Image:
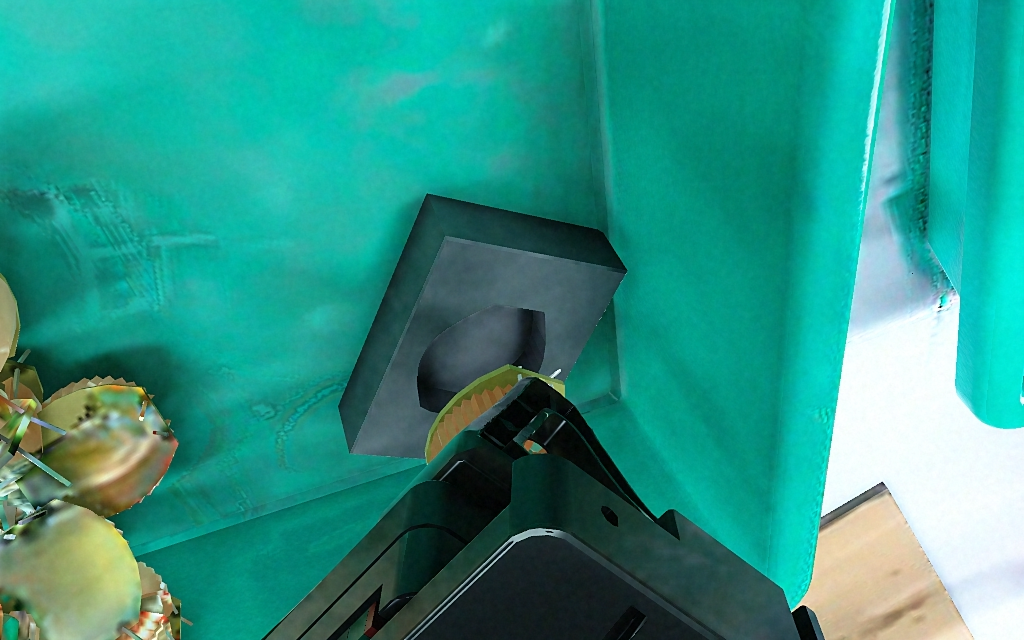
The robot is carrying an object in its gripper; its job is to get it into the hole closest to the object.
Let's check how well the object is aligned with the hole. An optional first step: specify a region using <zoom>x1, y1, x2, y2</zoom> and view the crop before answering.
<zoom>210, 170, 570, 530</zoom>
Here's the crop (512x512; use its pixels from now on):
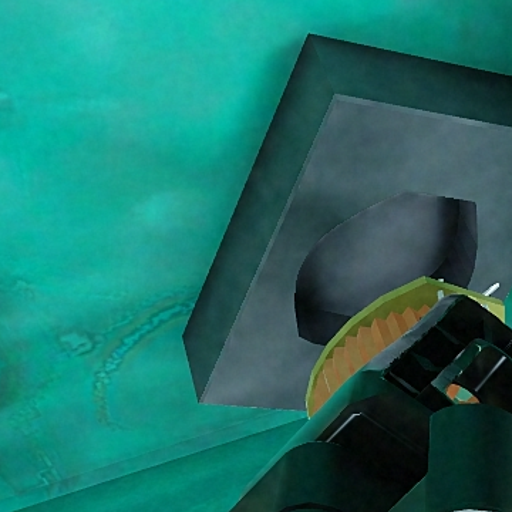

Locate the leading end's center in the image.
(404, 360)

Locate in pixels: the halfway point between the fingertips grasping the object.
(404, 400)

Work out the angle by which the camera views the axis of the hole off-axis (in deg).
45

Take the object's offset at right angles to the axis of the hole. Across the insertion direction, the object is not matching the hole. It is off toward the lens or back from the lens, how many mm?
Toward the lens, 5 mm.

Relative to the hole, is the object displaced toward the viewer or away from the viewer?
Toward the viewer

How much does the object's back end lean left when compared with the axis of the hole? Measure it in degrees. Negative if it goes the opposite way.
0

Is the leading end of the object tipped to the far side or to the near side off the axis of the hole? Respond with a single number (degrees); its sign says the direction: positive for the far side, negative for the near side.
0

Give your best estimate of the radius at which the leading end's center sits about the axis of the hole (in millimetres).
6
